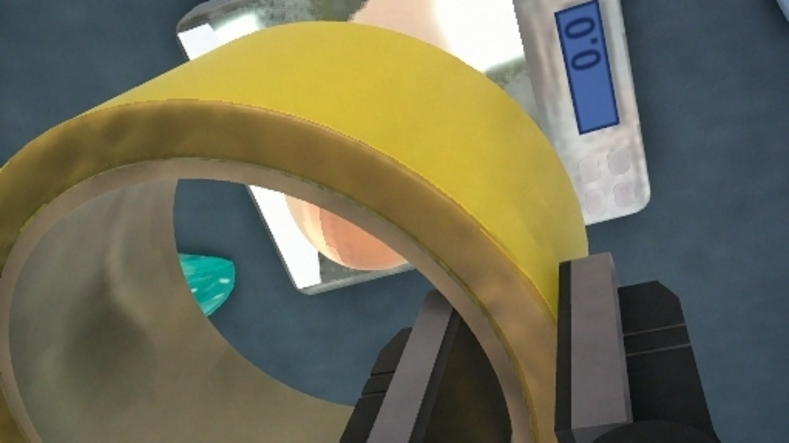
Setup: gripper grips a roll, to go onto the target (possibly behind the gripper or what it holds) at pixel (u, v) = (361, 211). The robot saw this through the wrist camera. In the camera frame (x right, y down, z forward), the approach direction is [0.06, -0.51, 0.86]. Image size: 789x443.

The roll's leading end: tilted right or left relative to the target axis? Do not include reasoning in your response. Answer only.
right

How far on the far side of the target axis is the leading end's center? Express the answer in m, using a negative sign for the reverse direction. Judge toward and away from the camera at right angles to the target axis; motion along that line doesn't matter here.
-0.0026

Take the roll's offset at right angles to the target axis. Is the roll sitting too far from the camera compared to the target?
No

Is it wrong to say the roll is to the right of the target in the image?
Yes

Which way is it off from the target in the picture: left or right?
Left

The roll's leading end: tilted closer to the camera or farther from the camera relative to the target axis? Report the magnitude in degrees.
farther, 2°

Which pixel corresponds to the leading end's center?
(345, 260)

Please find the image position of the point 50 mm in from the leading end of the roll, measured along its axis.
(251, 414)

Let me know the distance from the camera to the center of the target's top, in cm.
17.8 cm

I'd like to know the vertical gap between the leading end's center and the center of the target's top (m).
0.0262 m

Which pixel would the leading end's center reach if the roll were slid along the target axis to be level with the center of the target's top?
(358, 201)

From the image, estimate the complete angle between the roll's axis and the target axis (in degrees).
11°
